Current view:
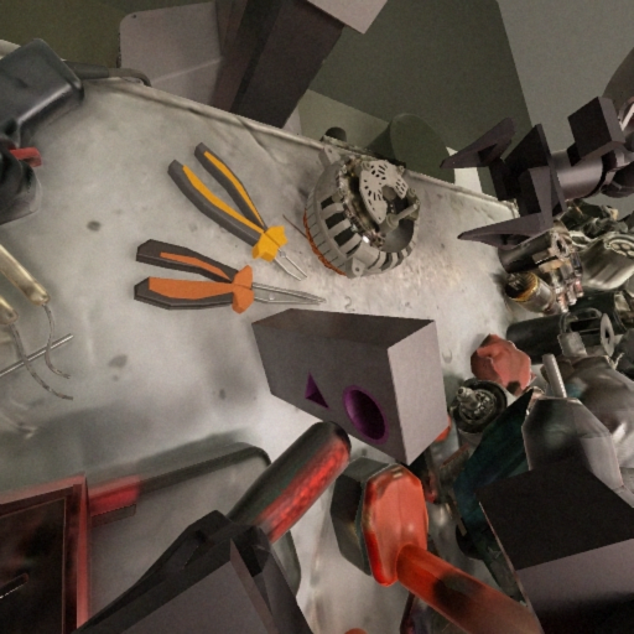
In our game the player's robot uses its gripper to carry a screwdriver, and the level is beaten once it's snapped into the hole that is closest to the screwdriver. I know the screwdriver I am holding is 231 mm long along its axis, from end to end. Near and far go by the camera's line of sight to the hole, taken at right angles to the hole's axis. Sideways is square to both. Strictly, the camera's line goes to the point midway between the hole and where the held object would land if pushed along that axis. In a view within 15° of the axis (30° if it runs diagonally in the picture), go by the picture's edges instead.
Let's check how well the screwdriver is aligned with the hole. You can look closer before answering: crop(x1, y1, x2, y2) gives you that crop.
crop(220, 340, 420, 540)
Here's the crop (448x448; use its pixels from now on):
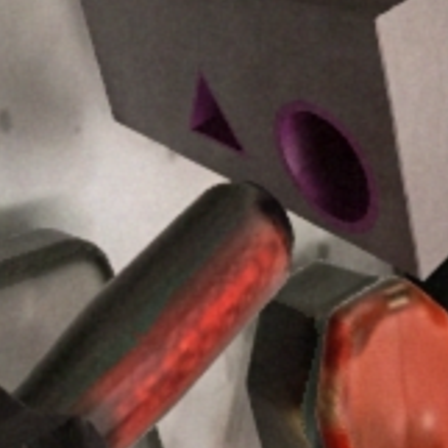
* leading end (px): (264, 212)
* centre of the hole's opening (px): (324, 166)
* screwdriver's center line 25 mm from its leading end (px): (203, 281)
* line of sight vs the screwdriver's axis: 61°
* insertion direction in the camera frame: [0.76, -0.32, 0.57]
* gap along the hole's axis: 21.7 mm
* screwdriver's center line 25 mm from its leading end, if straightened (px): (191, 266)
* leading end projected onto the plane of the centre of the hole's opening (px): (320, 171)
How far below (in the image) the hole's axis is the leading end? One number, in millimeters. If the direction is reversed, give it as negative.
0.5
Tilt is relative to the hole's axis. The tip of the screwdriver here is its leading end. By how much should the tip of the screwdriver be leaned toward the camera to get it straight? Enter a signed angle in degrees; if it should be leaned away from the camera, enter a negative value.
2°
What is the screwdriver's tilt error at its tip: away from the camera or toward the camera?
The tip is off by 2° away from the camera.
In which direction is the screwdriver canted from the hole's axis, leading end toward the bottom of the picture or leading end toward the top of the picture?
up
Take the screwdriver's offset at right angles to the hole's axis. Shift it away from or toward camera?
Toward
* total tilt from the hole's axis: 10°
